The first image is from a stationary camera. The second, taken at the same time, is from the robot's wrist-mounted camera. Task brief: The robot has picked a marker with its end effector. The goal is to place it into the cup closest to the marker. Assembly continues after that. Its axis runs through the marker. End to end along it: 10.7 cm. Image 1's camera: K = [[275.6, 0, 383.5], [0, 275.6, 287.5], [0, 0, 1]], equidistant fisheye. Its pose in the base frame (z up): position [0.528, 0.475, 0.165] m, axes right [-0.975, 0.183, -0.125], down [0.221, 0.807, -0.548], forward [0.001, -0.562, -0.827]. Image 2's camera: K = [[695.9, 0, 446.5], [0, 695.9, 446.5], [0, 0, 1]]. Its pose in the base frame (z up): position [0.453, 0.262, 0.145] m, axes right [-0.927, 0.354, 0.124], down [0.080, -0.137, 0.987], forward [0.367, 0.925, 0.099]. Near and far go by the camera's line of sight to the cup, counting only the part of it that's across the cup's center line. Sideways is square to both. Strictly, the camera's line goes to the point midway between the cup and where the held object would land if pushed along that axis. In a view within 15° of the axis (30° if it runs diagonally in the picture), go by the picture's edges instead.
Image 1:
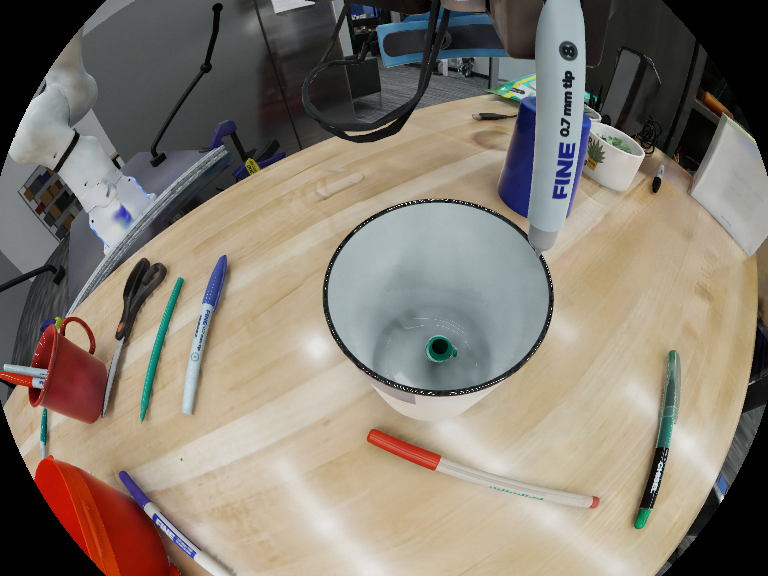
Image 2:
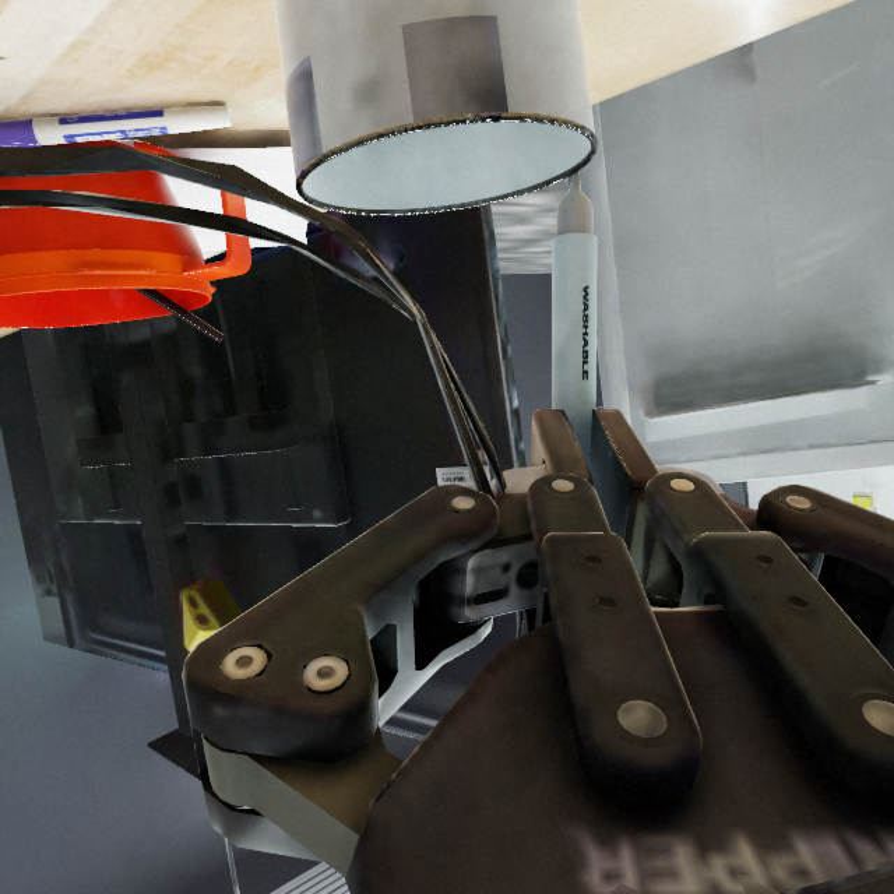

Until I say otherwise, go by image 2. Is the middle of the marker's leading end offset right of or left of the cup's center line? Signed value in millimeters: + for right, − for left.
30.6
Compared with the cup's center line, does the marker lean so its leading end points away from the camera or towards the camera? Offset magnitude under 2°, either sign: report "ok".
Away
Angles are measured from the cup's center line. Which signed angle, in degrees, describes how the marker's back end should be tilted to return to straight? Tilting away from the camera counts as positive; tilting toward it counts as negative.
+5°
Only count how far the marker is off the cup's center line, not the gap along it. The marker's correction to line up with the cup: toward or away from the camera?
Away
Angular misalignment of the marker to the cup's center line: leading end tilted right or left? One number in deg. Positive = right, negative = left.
7
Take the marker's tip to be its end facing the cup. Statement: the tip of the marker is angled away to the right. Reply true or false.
true
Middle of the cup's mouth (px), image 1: (440, 274)
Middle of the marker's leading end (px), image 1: (537, 256)
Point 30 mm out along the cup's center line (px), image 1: (444, 194)
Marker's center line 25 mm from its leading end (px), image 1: (551, 187)
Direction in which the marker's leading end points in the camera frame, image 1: [0.23, 0.61, 0.76]
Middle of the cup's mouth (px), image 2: (446, 176)
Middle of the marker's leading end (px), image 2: (574, 176)
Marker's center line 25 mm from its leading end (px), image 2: (574, 282)
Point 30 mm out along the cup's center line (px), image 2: (461, 299)
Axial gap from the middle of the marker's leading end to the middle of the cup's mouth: 5.2 mm
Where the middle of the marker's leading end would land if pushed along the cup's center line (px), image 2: (572, 153)
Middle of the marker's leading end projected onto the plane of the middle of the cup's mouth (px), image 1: (532, 267)
